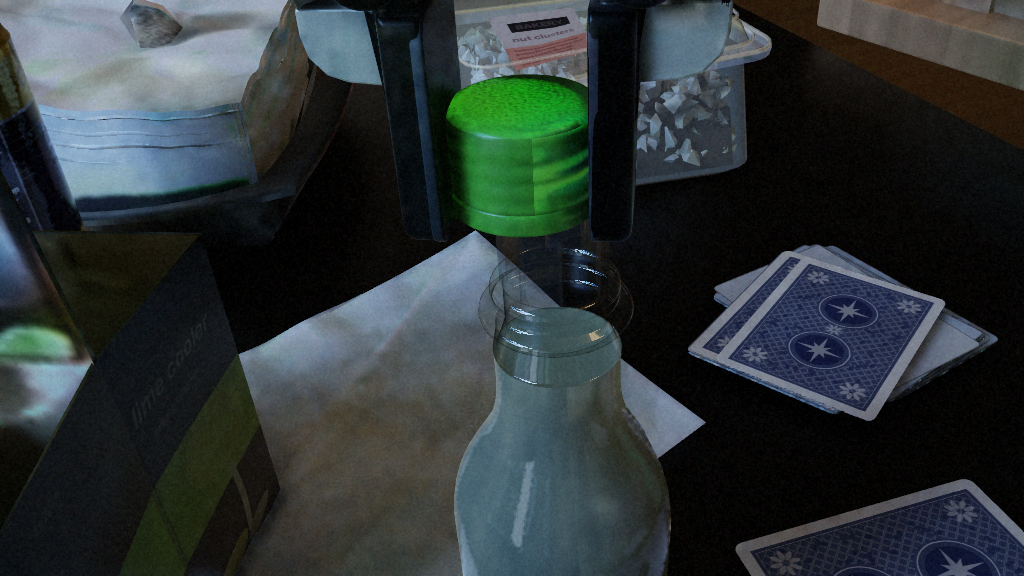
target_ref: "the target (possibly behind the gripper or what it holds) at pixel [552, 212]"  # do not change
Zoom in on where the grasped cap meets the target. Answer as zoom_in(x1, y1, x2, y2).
zoom_in(340, 50, 620, 330)
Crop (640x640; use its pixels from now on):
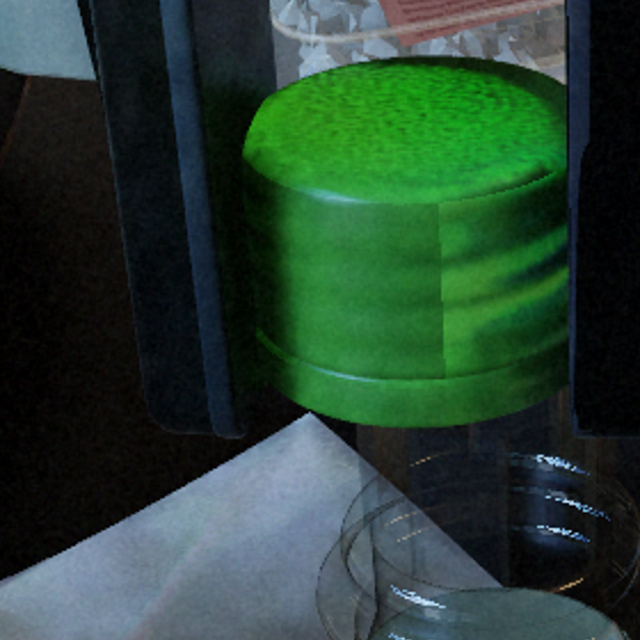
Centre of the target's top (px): (485, 370)
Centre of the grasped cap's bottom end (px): (425, 340)
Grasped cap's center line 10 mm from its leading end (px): (420, 217)
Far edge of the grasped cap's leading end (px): (424, 261)
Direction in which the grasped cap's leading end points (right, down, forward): [0.05, 0.82, 0.57]
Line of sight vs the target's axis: 59°
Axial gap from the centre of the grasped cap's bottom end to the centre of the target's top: 5.7 mm
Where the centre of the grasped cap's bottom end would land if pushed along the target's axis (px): (429, 405)
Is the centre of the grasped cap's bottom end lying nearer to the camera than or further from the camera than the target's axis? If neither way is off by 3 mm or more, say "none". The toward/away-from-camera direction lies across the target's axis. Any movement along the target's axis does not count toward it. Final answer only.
Nearer
